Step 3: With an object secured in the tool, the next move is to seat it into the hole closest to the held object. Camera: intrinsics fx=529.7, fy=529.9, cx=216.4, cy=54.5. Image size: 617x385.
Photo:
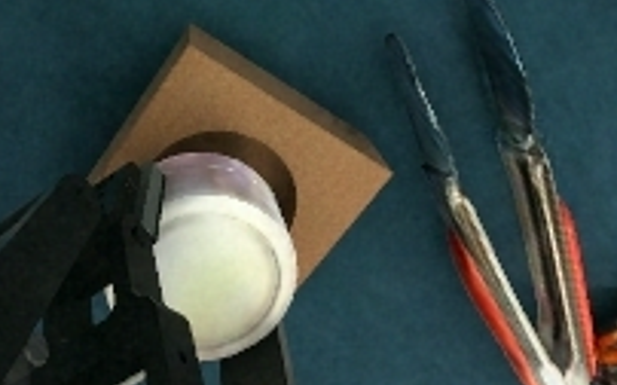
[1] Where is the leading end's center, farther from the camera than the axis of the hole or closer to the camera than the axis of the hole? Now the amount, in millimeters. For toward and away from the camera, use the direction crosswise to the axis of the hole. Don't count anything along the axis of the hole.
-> farther, 2.7 mm
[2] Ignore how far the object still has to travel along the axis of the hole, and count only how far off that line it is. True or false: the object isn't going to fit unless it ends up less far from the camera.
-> True
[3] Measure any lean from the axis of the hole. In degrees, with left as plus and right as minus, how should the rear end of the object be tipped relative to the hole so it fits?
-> +3°
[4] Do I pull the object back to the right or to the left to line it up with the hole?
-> right
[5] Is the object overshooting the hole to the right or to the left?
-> left
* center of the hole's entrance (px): [217, 204]
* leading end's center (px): [197, 227]
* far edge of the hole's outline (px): [218, 271]
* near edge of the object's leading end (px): [195, 151]
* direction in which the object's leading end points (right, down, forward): [-0.09, -0.23, 0.97]
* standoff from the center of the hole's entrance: 10.4 mm
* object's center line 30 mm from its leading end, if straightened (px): [196, 284]
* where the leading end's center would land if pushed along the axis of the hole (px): [197, 211]
